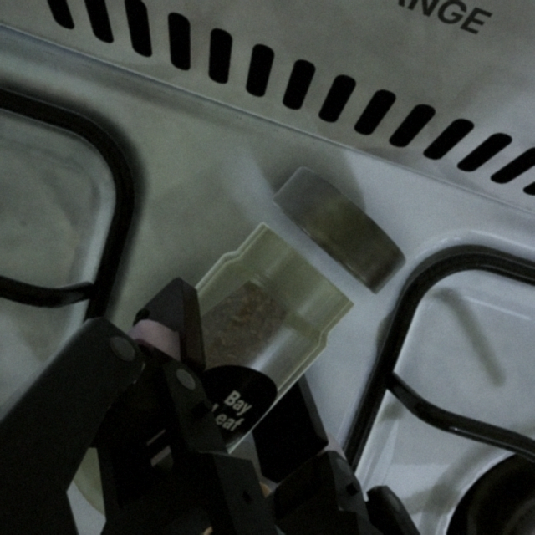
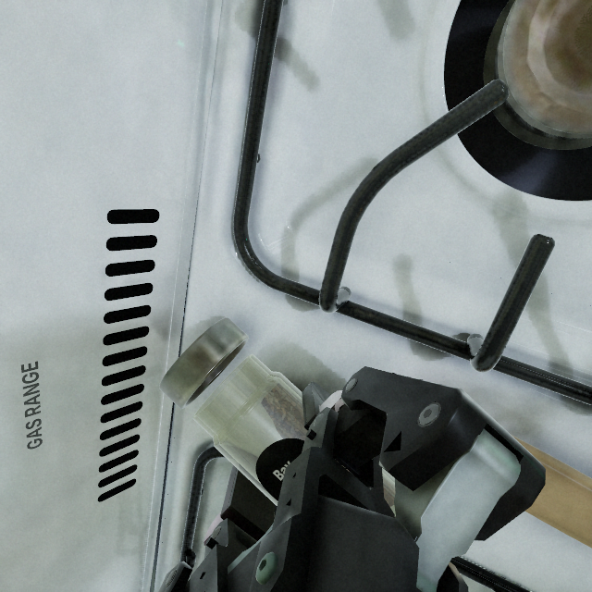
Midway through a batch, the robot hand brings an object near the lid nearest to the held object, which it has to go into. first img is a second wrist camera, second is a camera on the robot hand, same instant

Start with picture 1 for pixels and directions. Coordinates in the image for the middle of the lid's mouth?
(322, 247)
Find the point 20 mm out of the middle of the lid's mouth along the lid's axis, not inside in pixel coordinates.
(279, 294)
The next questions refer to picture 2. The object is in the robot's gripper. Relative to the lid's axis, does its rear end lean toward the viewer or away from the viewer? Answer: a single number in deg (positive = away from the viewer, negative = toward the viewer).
-1
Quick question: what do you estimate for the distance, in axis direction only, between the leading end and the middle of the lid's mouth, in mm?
6.2
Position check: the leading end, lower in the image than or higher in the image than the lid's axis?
Lower
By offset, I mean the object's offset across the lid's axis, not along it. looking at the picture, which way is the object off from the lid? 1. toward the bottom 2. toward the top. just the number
1
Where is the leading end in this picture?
(223, 385)
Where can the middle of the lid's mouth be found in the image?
(216, 372)
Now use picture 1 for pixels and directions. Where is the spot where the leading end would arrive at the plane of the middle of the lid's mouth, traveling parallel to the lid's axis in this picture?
(322, 247)
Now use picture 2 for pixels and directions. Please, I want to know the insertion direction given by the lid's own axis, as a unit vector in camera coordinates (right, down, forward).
[-0.75, -0.66, 0.07]
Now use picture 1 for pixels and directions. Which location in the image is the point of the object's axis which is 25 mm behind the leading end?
(255, 322)
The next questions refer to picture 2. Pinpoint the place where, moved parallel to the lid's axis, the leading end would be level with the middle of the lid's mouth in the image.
(213, 375)
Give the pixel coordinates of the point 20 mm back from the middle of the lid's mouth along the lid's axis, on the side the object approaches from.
(249, 402)
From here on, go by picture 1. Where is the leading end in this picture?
(308, 262)
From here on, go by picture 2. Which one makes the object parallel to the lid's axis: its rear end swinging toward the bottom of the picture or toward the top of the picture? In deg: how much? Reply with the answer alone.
0°
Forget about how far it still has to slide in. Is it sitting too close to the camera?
Yes
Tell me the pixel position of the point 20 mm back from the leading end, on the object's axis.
(256, 415)
